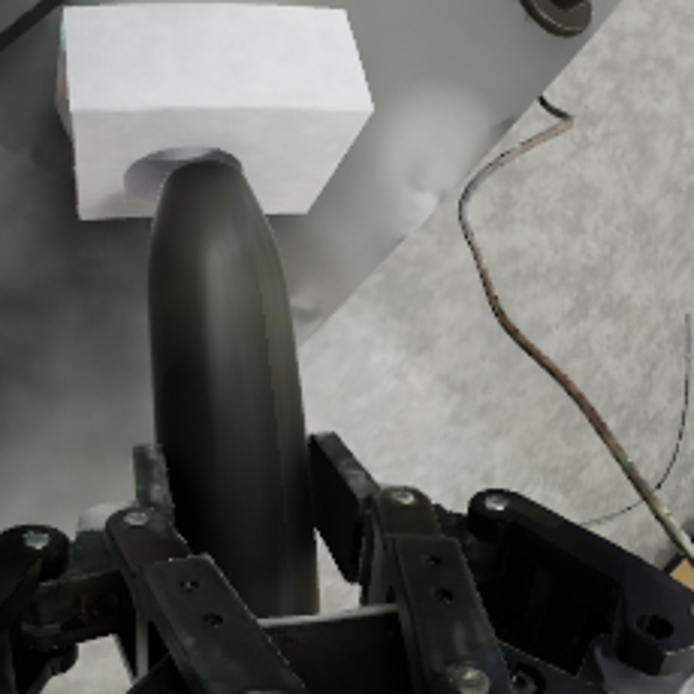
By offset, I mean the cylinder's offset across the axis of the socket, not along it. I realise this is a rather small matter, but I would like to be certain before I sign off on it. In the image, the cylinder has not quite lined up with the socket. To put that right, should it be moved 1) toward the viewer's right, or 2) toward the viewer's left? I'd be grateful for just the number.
2

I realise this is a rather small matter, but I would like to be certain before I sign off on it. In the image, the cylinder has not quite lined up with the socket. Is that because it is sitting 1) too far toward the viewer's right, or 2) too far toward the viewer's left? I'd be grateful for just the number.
1

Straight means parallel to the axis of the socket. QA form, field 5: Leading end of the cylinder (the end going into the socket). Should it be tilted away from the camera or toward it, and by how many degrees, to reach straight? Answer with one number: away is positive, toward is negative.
-6°

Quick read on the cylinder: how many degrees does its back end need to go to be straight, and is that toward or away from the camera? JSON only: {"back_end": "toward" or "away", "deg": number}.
{"back_end": "away", "deg": 6}

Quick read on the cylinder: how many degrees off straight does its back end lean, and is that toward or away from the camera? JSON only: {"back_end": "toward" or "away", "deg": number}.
{"back_end": "toward", "deg": 6}

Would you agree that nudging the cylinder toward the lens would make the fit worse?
Yes

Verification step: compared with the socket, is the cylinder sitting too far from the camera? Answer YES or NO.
NO
